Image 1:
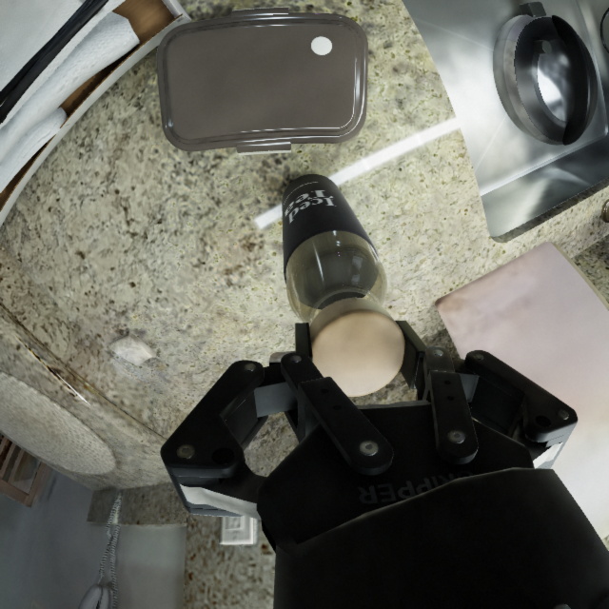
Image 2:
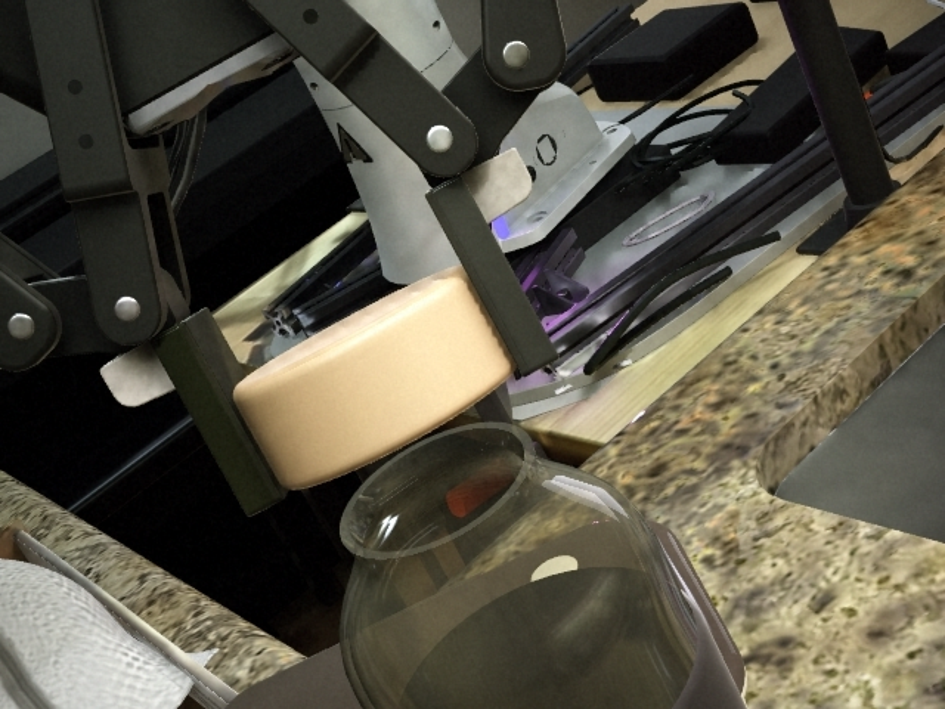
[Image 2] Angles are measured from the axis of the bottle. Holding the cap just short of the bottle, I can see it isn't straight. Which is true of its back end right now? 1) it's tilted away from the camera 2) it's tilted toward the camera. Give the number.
1

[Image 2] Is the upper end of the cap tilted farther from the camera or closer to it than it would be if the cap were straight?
farther

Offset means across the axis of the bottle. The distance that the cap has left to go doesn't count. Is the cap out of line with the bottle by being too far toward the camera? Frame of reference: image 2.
Yes

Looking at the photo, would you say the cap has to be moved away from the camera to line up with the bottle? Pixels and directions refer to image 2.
Yes
